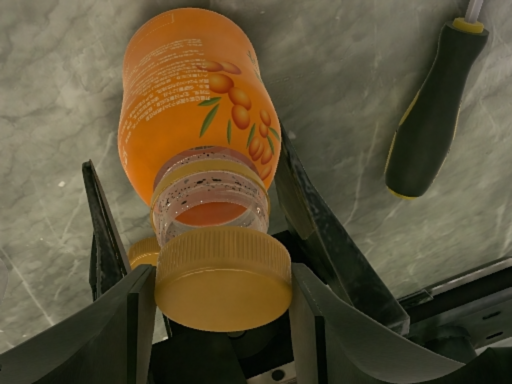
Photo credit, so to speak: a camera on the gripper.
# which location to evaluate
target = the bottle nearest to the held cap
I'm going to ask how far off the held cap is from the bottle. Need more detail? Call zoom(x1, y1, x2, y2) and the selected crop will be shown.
zoom(120, 140, 330, 350)
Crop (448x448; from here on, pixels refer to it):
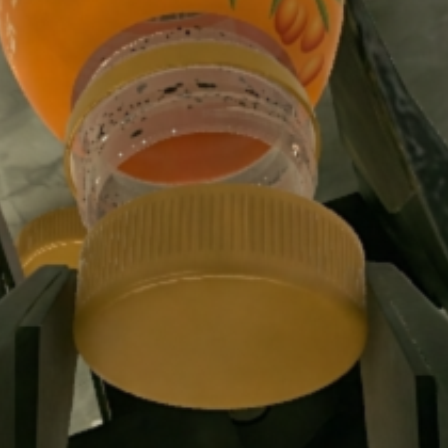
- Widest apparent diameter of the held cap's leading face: 284 px
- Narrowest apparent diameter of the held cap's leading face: 154 px

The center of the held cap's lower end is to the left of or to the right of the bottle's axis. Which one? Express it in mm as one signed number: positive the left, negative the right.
-2

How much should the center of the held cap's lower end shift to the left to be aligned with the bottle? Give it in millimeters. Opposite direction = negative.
2
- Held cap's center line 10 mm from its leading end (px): (221, 329)
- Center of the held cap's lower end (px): (223, 267)

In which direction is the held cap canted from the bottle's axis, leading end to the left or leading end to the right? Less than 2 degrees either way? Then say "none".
Right

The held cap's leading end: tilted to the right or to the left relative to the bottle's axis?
Right

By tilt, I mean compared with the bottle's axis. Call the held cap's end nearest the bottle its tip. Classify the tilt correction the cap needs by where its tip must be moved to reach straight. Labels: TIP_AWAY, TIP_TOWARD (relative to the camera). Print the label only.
TIP_AWAY
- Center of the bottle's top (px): (202, 208)
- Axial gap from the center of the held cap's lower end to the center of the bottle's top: 11 mm
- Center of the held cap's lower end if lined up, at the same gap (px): (210, 266)
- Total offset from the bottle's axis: 2 mm
